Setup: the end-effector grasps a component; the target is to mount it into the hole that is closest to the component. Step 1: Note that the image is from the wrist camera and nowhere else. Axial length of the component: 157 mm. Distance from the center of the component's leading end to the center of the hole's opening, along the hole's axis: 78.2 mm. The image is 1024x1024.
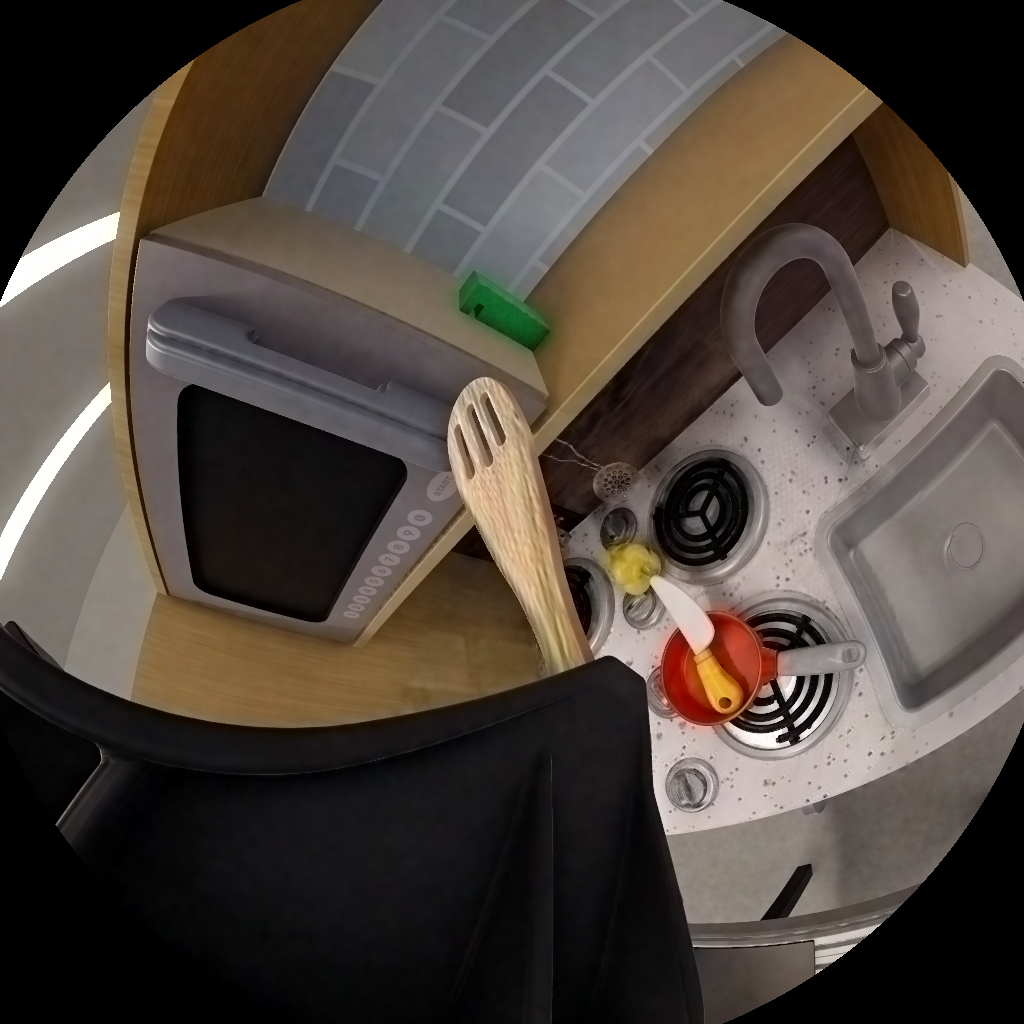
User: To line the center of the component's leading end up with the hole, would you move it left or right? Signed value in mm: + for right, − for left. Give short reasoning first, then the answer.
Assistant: Leading end at (465, 391), hole at (462, 328)
Gap along the axis ≈ 78.2 mm
Pushed straight in, it lands at (455, 323)
Its miss has a component of 6.2 px left
Scale that way ≈ 1.91 px/mm
Offset = 6.2 / 1.91 = 3.2 mm
Answer: +3.2
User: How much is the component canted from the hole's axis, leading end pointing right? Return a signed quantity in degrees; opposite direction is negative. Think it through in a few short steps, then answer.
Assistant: Leading end at (465, 391)
50 mm back along its center line: (506, 501)
If it were straight, that would be at (478, 488)
The difference has a component of 25.0 px right
At about 3.9 px/mm, that's 25.0 / 3.9 = 6.4 mm
Its rear end leans asin(6.4 / 50) = 7° that way, so its leading end points left
Answer: -7
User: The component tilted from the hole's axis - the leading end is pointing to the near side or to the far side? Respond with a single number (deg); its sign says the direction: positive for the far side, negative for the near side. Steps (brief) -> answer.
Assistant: Leading end at (465, 391)
50 mm back along its center line: (506, 501)
If it were straight, that would be at (478, 488)
The difference has a component of 19.9 px to the far side
At about 2.78 px/mm, that's 19.9 / 2.78 = 7.2 mm
Its rear end leans asin(7.2 / 50) = 8° that way, so its leading end points to the near side
Answer: -8
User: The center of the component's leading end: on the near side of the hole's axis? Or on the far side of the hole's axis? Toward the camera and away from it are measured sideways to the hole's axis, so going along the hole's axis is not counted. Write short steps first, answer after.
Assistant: Leading end at (465, 391), hole at (462, 328)
Gap along the axis ≈ 78.2 mm
Pushed straight in, it lands at (455, 323)
Its miss has a component of 6.7 px to the near side
Scale that way ≈ 1.73 px/mm
Offset = 6.7 / 1.73 = 3.9 mm
Answer: near side
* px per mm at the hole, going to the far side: 1.7
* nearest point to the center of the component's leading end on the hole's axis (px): (475, 399)
